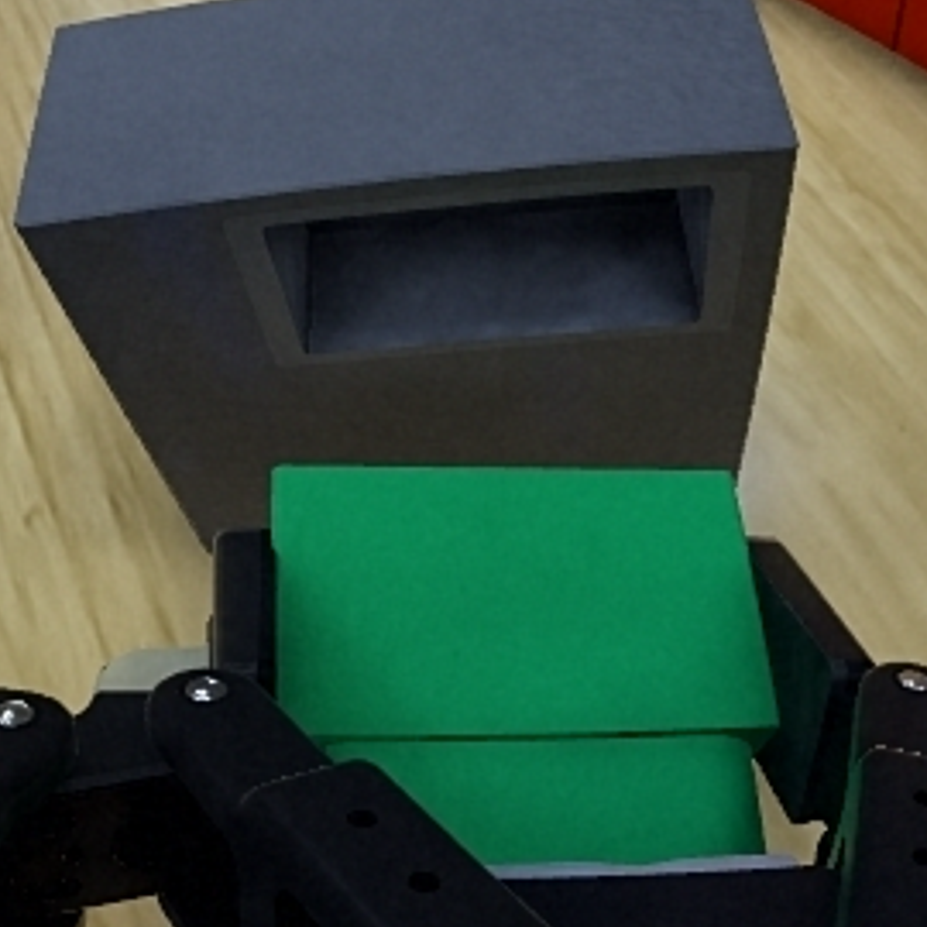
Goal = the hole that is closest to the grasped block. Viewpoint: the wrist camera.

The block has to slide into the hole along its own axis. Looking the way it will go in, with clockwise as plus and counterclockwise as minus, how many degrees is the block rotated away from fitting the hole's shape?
+13°

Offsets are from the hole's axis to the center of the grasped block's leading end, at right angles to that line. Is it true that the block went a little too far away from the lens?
Yes

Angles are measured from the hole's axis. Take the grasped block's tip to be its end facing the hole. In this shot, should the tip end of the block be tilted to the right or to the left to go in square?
It should be tilted to the right.

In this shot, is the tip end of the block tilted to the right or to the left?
It's tilted to the left.

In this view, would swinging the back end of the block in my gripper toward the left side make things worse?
No

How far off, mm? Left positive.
3 mm

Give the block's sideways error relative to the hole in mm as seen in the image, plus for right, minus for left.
-3 mm

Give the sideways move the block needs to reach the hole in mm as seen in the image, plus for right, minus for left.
+3 mm

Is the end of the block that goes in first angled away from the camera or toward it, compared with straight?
away
